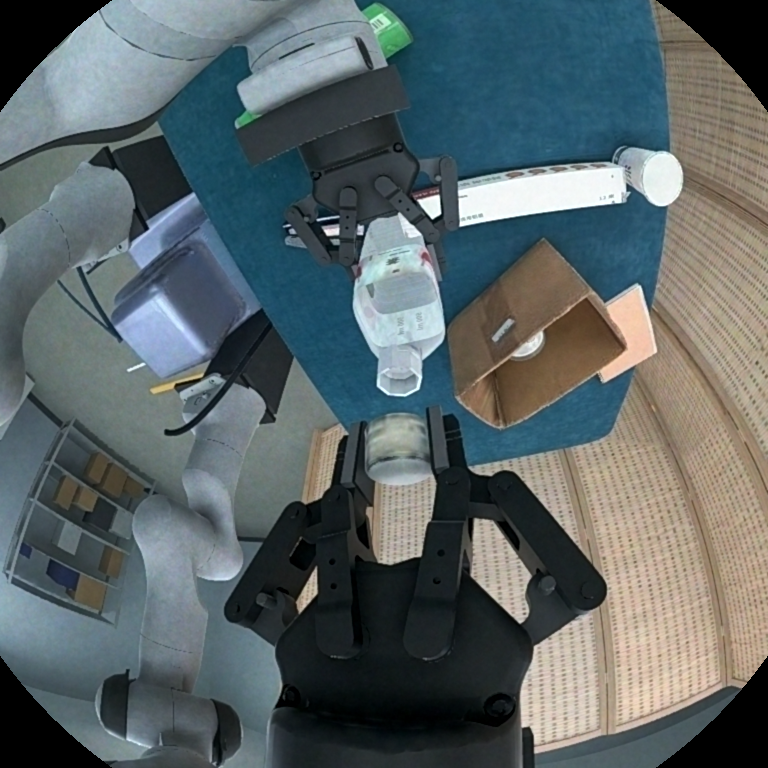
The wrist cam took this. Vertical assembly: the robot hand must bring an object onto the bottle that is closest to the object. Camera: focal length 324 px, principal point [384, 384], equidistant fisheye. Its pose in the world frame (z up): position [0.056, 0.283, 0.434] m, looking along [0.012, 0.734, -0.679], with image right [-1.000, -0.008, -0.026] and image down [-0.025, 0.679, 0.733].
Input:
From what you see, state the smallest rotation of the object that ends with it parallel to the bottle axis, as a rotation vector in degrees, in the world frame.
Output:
[2, 3, 0]

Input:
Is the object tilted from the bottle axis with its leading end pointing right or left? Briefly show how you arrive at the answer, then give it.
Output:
Leading end at [398, 432]
20 mm back along its center line: [400, 470]
If it were straight, that would be at [398, 469]
The difference has a component of 2.1 px right
At about 2.27 px/mm, that's 2.1 / 2.27 = 0.9 mm
Its tail end leans asin(0.9 / 20) = 3° that way, so its leading end points left
So: left

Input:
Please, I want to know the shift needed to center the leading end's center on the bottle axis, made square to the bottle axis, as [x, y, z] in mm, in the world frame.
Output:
[-0.5, 6.2, 0.0]

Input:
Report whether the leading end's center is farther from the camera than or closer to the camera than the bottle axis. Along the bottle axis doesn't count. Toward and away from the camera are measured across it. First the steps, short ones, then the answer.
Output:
Leading end at [398, 432], bottle at [399, 381]
Gap along the axis ≈ 38.9 mm
Pushed straight on, it lands at [398, 373]
Its miss has a component of 7.8 px closer to the camera
Scale that way ≈ 1.24 px/mm
Offset = 7.8 / 1.24 = 6.3 mm
So: closer

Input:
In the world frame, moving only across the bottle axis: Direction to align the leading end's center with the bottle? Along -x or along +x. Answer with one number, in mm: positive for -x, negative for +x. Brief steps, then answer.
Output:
Move right ≈ 0.2 mm, along [-1.00, -0.05, 0.00]
Move farther from the camera ≈ 6.3 mm, along [-0.05, 1.00, 0.00]
x: 0.2 × -1.0 + 6.3 × -0.05 = -0.5 mm
So: +0.5

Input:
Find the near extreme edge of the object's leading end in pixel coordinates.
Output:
[398, 412]

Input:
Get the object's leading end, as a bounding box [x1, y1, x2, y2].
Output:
[364, 412, 432, 448]

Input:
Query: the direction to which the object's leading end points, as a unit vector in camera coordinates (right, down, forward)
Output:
[-0.02, -0.76, 0.65]

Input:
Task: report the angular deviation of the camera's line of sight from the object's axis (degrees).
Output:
58°

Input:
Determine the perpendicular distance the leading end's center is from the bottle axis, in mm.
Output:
6.3 mm
